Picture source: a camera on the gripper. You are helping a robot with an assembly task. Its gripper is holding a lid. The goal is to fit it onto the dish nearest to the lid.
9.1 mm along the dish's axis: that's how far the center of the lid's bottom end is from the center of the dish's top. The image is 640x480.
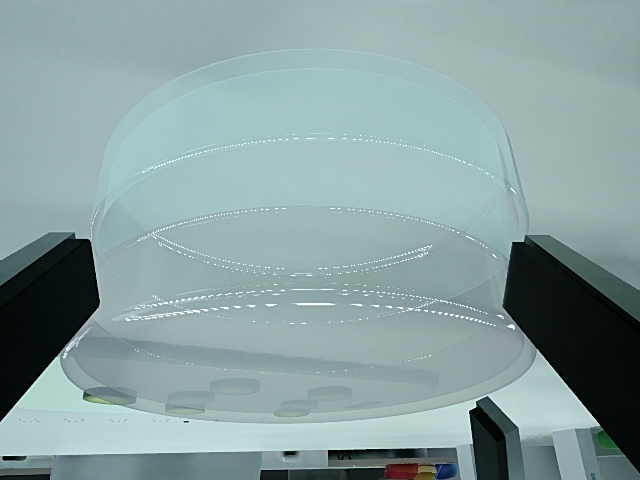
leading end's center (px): (302,319)
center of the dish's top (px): (312,265)
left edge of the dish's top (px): (103,270)
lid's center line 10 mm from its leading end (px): (303,357)
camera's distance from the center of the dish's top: 11.7 cm
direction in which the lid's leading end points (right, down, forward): [-0.03, -0.87, 0.50]
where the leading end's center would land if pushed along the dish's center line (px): (301,286)
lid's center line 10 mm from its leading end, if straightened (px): (303,358)
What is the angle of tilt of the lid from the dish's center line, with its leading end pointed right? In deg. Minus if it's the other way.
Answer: 0
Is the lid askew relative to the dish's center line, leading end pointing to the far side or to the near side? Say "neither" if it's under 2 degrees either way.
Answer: far side
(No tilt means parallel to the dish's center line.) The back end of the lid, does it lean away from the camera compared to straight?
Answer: No
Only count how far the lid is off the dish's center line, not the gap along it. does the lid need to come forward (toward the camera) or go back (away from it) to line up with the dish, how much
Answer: forward, 13.4 mm
